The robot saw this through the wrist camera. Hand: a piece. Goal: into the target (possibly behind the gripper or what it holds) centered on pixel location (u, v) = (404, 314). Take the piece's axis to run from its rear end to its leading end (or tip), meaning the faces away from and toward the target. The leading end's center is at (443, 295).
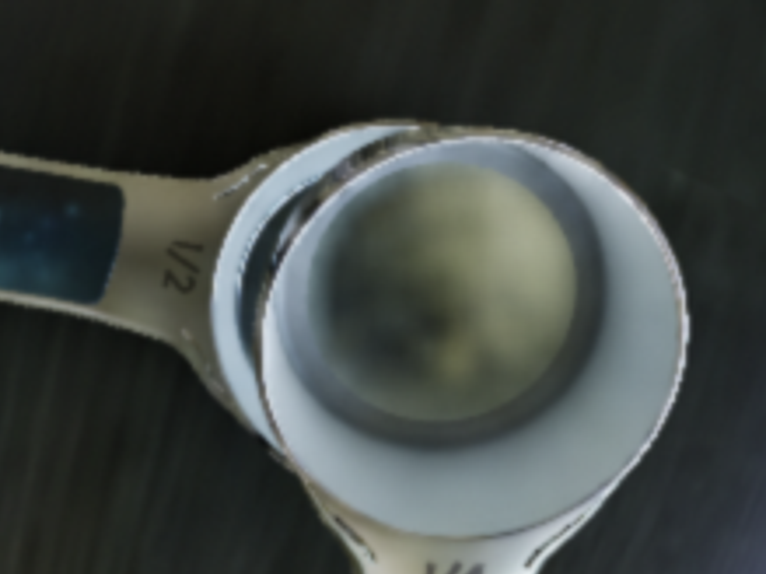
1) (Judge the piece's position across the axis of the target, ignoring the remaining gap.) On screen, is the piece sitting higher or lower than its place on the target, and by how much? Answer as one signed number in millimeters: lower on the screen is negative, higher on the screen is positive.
+4.7 mm
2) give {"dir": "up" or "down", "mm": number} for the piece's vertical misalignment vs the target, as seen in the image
{"dir": "up", "mm": 4.7}
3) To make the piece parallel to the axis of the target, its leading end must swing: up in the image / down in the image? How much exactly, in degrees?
Down, 15°
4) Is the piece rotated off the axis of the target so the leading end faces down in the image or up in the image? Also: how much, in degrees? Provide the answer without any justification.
Up, 15°
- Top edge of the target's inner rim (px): (407, 127)
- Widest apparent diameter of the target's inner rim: 370 px
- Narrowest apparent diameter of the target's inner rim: 363 px
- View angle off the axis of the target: 10°
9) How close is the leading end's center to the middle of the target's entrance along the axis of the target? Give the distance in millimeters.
Hard to tell from nearly end-on: probably 15 to 34 mm. A side view would settle it.
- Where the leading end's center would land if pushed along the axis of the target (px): (411, 288)
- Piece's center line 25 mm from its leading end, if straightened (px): (483, 304)
